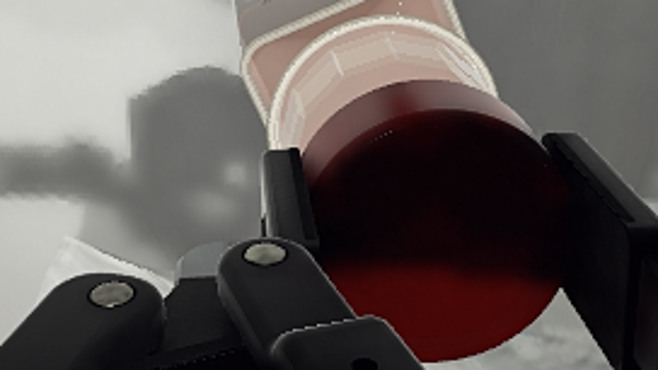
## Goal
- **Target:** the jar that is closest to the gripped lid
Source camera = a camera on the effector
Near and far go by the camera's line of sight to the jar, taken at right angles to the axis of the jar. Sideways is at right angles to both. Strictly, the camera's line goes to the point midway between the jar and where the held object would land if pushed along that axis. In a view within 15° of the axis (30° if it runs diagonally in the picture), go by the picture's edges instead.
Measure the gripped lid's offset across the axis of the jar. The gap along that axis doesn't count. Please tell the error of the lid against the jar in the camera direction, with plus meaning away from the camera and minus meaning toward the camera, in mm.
+8 mm
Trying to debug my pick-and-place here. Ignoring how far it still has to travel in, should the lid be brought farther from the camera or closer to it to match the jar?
Closer
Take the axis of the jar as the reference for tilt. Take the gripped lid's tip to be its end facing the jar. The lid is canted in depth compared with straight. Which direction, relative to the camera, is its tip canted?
Away from the camera
